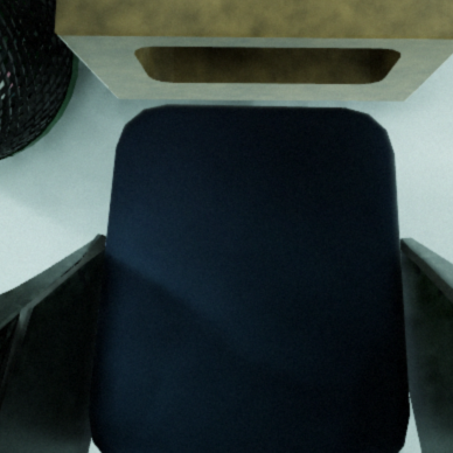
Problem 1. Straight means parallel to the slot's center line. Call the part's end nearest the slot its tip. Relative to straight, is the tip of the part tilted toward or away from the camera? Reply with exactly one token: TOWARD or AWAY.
AWAY
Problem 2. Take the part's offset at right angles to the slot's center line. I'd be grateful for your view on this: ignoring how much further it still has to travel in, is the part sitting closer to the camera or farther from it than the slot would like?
closer
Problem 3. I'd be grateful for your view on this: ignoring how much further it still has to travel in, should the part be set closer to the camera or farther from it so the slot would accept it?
farther
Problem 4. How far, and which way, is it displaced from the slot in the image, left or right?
2.8 mm left
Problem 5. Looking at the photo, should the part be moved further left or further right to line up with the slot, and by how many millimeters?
Further right, 2.8 mm
